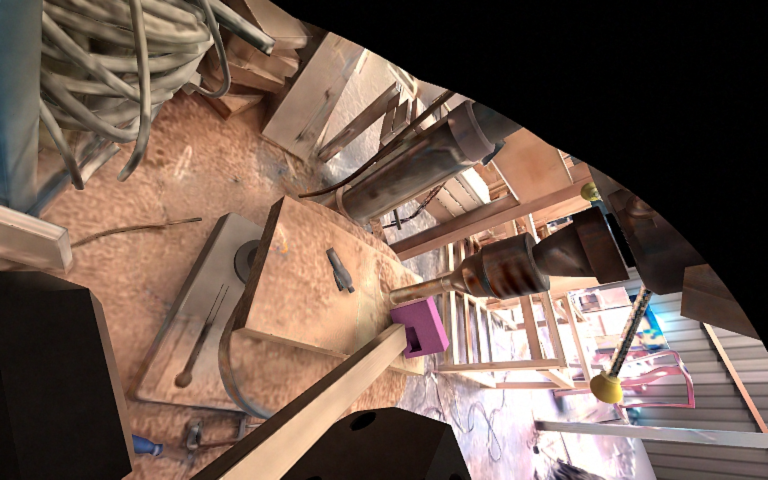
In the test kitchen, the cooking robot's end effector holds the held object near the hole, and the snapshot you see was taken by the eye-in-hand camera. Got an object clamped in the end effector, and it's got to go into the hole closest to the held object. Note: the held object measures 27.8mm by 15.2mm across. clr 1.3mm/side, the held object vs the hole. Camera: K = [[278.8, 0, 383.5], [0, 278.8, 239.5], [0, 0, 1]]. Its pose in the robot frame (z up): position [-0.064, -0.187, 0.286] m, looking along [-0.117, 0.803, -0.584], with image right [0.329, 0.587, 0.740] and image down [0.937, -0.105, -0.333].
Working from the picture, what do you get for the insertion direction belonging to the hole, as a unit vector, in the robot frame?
[0.00, 0.98, -0.21]
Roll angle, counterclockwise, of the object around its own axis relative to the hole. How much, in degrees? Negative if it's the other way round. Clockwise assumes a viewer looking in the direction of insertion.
-13
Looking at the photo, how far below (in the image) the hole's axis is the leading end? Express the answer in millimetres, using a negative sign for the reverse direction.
-7.8
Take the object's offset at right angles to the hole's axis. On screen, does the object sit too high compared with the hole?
Yes
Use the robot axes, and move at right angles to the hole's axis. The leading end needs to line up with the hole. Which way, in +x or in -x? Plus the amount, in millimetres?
+x, 11.4 mm
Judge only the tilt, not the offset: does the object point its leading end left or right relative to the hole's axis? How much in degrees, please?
Right, 1 deg
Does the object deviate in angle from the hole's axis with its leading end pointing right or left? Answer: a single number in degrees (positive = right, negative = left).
1
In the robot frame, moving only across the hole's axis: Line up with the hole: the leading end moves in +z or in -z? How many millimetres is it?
+z, 7.7 mm
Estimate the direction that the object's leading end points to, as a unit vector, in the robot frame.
[0.00, 0.98, -0.19]
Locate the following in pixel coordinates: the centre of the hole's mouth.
(411, 339)
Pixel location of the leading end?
(400, 334)
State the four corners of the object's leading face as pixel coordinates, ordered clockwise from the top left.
(393, 323), (404, 323), (407, 346), (396, 345)
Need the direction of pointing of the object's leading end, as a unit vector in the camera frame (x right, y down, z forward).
[0.43, -0.04, 0.90]
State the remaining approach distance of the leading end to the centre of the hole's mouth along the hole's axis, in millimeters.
Unclear from this far: about 0 to 30 mm. A closer look would settle it.
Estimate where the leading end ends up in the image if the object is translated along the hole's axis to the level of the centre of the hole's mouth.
(402, 332)
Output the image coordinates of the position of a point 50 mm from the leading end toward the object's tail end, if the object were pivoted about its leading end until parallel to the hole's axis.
(383, 350)
